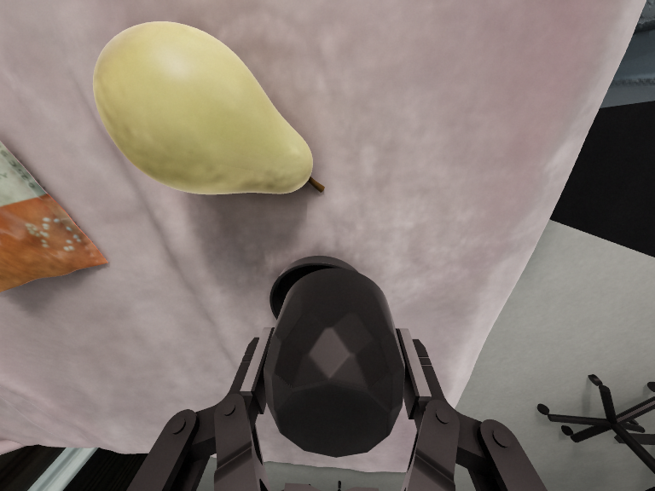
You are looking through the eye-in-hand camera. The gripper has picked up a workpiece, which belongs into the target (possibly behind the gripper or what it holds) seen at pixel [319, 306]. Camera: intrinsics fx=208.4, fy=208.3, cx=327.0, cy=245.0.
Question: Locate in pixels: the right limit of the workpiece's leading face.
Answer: [388, 320]
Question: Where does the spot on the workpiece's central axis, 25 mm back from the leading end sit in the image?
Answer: [334, 342]
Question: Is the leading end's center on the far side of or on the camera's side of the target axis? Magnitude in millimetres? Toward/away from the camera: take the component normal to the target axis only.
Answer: 10.0 mm to the camera's side
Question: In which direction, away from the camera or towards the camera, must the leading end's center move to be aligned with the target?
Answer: Away
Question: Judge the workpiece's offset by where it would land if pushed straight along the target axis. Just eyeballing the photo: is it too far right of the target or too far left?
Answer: It's too far right.
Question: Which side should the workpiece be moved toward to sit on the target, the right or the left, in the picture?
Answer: left
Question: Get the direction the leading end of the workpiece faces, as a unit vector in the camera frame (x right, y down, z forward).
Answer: [0.05, -0.35, 0.94]
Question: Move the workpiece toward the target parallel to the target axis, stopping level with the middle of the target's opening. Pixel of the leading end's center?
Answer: [335, 298]
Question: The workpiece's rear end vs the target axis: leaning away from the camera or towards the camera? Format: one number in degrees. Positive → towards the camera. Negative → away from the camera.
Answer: 6
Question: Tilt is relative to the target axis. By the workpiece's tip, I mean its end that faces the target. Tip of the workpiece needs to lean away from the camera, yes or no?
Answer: No
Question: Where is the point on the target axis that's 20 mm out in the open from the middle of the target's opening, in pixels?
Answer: [317, 325]
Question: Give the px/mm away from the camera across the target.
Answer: 0.9
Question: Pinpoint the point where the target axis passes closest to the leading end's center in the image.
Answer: [317, 324]
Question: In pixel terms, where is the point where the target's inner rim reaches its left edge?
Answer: [272, 302]
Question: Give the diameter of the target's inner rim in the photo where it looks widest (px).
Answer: 96
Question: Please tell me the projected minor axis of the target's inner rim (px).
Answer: 74
